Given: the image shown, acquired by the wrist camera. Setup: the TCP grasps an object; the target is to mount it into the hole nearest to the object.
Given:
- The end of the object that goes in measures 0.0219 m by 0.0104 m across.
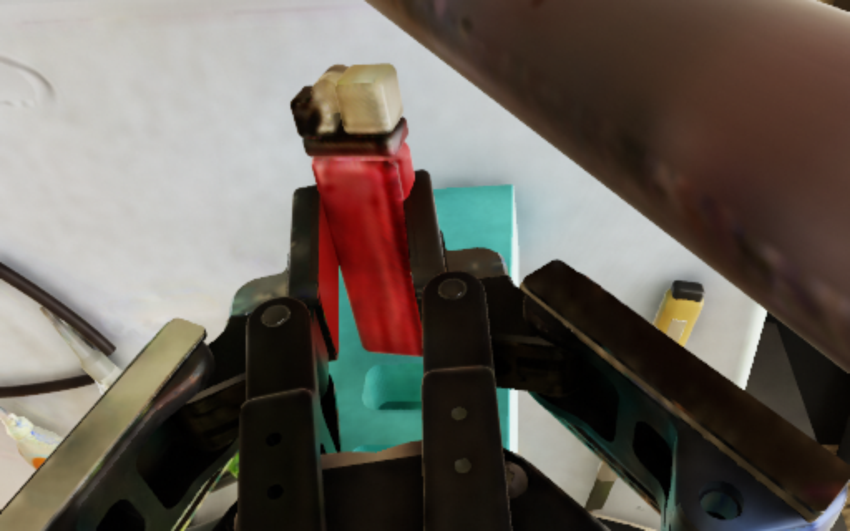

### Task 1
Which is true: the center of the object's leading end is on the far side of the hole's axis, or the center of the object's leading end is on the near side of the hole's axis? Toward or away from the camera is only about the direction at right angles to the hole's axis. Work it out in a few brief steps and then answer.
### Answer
Leading end at (403, 346), hole at (413, 386)
Gap along the axis ≈ 11.5 mm
Pushed straight in, it lands at (409, 375)
Its miss has a component of 11.1 px to the far side
Scale that way ≈ 2.7 px/mm
Offset = 11.1 / 2.7 = 4.1 mm
So: Far side
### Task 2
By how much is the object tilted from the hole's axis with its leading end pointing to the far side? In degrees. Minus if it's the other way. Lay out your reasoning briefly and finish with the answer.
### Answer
Leading end at (403, 346)
50 mm back along its center line: (364, 185)
If it were straight, that would be at (368, 192)
The difference has a component of 8.0 px to the far side
At about 2.38 px/mm, that's 8.0 / 2.38 = 3.4 mm
Its tail end leans asin(3.4 / 50) = 4° that way, so its leading end points to the near side
So: -4
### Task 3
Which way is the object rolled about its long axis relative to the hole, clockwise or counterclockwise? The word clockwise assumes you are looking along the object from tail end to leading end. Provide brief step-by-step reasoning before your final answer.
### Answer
Across its leading end, its midline runs from (367, 343) to (439, 349)
Matched to the hole, that would run from (365, 348) to (440, 345)
So it's rolled about 10° clockwise
So: Clockwise
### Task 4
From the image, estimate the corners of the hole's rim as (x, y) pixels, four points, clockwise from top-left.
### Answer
(368, 364), (465, 362), (461, 409), (358, 410)
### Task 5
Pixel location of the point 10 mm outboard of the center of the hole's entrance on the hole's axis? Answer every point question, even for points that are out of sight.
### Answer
(407, 361)
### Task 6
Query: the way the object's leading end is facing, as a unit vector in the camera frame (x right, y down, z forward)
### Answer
[0.16, 0.80, 0.58]
